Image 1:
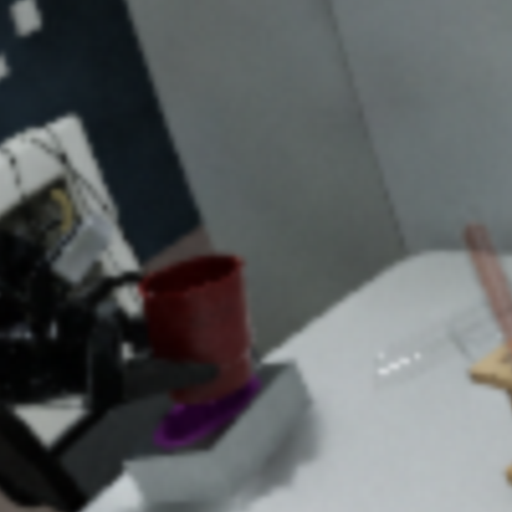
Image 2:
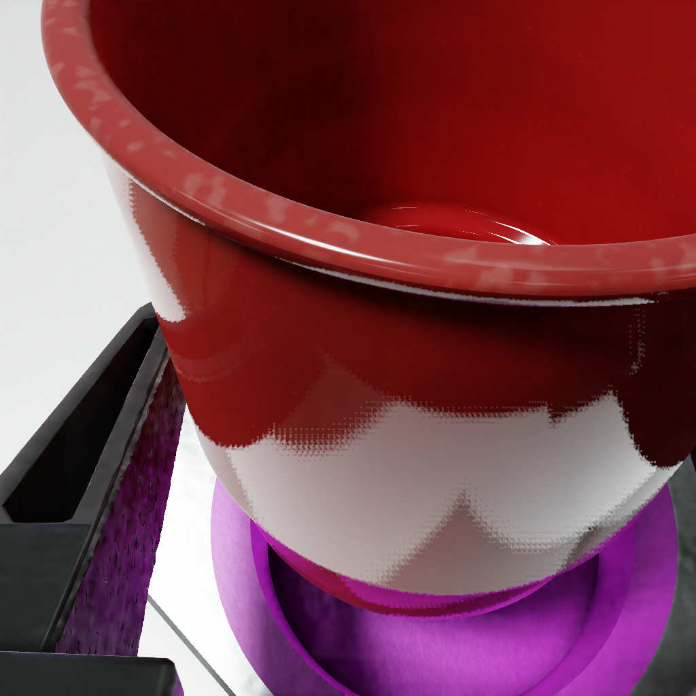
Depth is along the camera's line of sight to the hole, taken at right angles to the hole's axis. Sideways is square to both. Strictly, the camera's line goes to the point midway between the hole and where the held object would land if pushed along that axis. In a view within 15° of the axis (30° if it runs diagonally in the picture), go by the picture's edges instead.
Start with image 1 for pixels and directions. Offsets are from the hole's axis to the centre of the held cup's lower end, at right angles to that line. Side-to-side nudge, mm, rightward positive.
-12 mm
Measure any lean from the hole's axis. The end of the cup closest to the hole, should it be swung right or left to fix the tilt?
It should be swung right.
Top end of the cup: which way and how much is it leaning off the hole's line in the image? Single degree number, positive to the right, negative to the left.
13°
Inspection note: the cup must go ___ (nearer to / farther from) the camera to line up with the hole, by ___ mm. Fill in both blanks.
Nearer to, 4 mm
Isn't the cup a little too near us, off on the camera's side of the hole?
No
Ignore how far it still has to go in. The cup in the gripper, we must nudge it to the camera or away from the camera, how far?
To the camera, 4 mm.
